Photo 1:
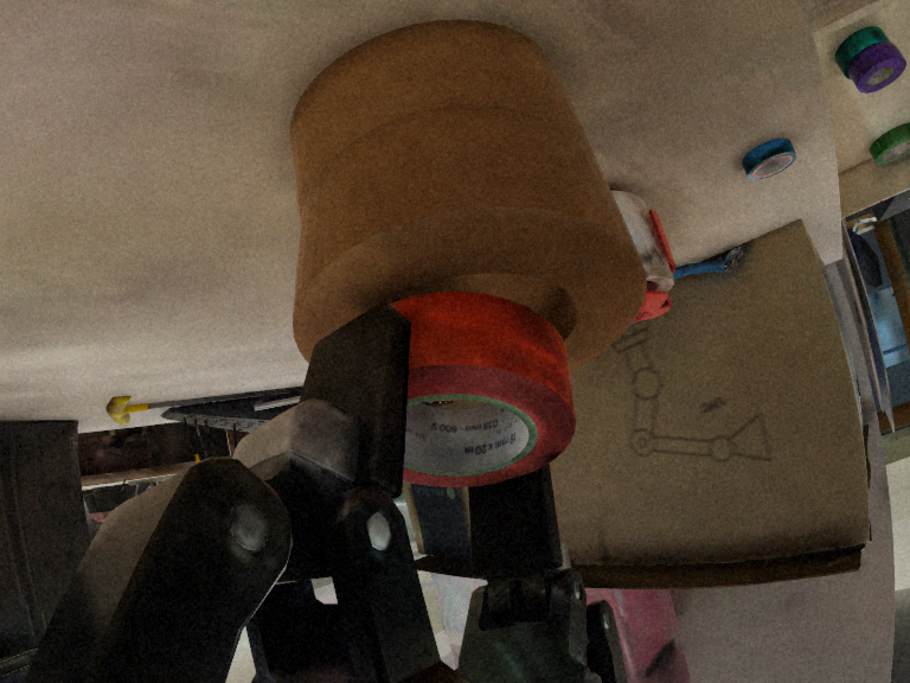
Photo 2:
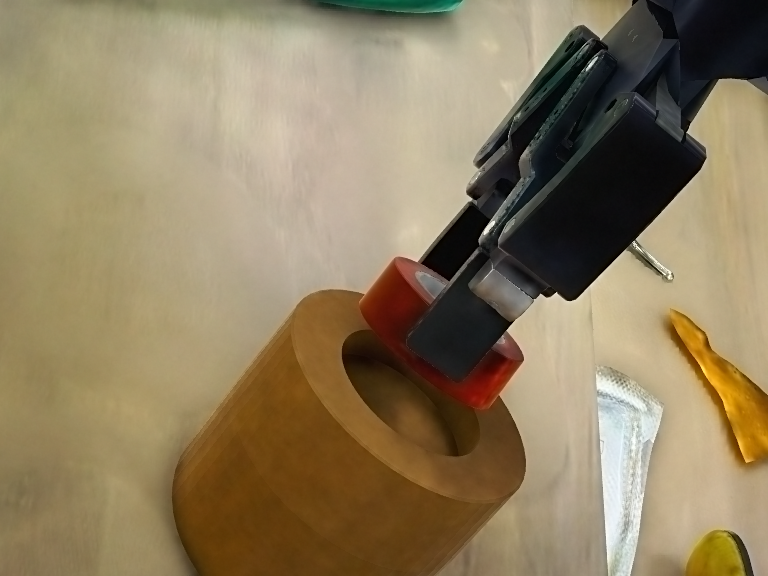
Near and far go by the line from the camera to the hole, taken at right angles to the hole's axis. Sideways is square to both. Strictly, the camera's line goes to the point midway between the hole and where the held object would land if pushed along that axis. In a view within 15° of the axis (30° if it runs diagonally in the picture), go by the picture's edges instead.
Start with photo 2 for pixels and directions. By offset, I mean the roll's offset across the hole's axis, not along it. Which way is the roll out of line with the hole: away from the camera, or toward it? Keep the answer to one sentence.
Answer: It is out of line away from the camera.

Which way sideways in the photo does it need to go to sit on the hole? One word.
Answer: right

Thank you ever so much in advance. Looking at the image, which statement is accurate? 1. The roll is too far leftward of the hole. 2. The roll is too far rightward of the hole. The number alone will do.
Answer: 1

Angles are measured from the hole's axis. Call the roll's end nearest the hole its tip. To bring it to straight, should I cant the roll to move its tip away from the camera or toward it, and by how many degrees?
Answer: Tip away from the camera, 15°

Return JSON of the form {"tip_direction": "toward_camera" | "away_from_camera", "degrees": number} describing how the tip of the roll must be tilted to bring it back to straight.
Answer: {"tip_direction": "away_from_camera", "degrees": 15}
